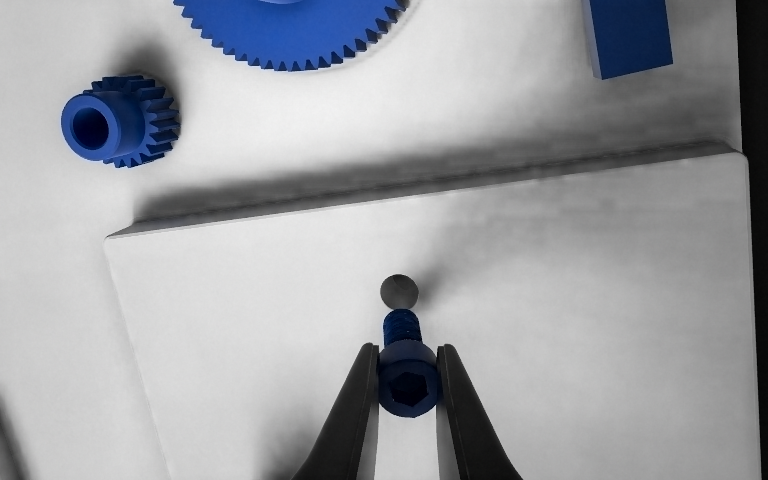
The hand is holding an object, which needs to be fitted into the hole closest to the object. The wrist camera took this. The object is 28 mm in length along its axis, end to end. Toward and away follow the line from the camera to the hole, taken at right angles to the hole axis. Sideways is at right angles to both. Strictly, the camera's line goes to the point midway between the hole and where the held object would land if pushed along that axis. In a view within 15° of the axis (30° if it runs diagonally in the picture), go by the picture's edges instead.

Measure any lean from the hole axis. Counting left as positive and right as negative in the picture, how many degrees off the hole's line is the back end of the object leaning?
-13°
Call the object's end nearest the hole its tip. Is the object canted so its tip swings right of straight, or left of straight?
Left
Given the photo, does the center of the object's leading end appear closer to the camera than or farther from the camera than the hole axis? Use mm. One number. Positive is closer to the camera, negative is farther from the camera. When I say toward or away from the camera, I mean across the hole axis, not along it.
-4.0
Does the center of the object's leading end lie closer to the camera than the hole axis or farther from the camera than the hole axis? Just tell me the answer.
farther
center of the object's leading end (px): [400, 323]
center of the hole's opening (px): [399, 293]
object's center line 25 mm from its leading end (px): [407, 380]
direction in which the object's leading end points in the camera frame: [-0.03, -0.31, 0.95]
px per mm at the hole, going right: 4.3
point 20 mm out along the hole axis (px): [381, 326]
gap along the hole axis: 6.1 mm
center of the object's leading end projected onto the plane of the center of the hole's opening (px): [405, 313]
